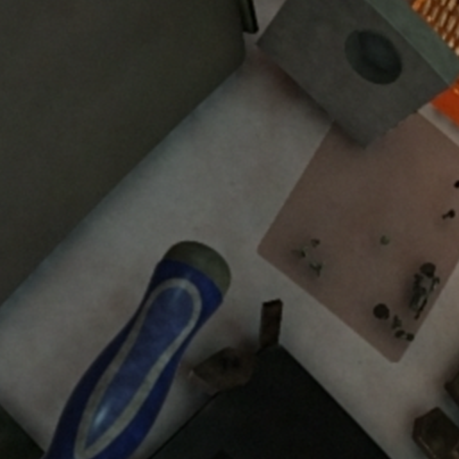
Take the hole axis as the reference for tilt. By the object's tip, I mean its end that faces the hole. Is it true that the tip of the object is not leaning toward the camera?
Yes

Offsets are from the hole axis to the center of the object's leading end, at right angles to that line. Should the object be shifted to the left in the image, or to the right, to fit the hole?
It should be shifted to the left.

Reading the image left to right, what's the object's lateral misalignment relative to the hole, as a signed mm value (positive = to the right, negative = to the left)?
+5.6 mm

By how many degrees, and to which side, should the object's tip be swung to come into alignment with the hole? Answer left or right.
10 degrees, right

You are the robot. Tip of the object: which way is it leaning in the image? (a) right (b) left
b

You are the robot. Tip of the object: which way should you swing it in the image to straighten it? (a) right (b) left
a
